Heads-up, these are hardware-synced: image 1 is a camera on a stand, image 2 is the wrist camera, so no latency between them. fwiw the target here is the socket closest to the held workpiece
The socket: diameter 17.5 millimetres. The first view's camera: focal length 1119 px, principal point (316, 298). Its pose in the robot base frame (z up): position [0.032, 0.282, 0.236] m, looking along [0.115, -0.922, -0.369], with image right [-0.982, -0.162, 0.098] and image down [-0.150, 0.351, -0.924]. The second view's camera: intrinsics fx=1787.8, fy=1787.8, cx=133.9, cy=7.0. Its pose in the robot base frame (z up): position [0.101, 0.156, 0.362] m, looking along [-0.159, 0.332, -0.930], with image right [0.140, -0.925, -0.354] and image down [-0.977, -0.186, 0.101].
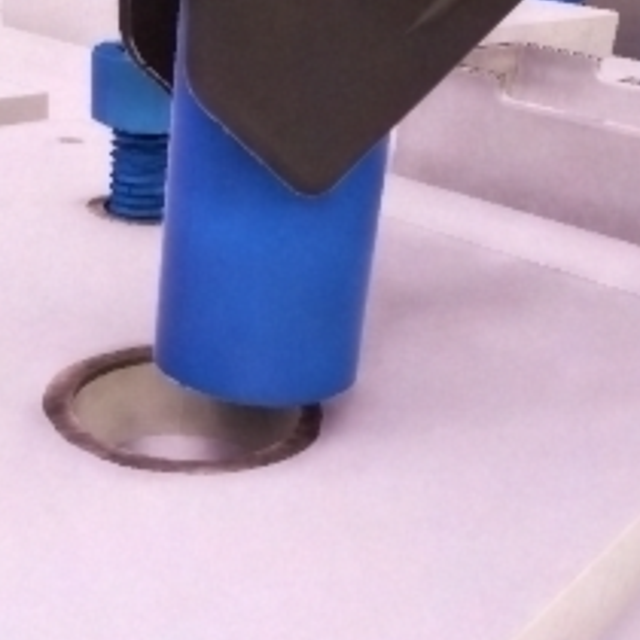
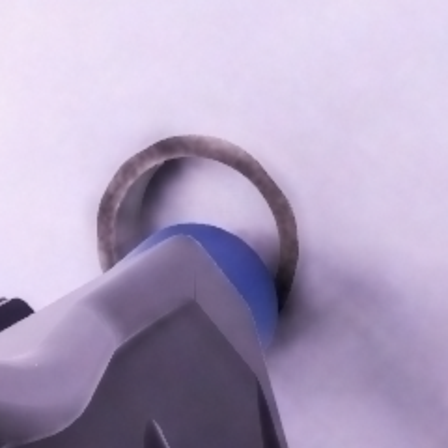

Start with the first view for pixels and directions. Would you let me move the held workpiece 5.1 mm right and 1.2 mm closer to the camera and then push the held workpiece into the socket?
No. That move goes the wrong way. Tilt the held workpiece's tail end 3° closer to the camera, pivoting on its leading end. Move the held workpiece 5.1 mm left and 1.2 mm closer to the camera. Then slide it straight in.
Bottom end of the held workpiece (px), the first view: (255, 366)
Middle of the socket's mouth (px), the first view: (187, 402)
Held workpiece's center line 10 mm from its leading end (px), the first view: (269, 244)
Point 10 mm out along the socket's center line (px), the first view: (194, 283)
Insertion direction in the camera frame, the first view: [-0.10, 0.92, 0.37]
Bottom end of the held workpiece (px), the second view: (199, 300)
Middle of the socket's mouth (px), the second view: (195, 243)
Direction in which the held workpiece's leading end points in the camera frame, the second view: [0.30, -0.12, 0.95]
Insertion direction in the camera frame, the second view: [0.35, -0.10, 0.93]
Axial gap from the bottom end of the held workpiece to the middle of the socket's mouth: 2.9 mm
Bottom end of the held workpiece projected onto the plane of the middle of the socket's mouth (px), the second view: (209, 293)
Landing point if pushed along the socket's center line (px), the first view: (252, 400)
